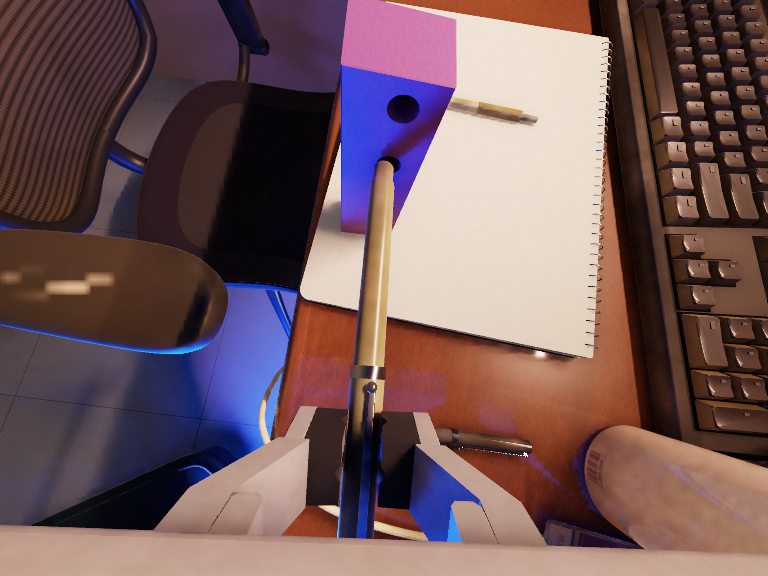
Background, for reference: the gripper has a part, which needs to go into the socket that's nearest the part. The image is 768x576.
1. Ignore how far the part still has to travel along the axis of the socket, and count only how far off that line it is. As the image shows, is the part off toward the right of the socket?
No
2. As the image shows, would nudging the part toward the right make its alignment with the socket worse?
No
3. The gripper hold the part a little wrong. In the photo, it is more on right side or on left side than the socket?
Left side
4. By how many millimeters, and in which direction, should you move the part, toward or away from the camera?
4.1 mm away from the camera
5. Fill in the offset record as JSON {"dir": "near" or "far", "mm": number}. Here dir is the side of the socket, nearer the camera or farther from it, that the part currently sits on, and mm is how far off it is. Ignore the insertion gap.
{"dir": "near", "mm": 4.1}
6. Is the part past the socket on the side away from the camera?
No
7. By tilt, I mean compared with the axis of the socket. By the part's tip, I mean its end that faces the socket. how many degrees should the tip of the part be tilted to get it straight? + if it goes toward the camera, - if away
+7°
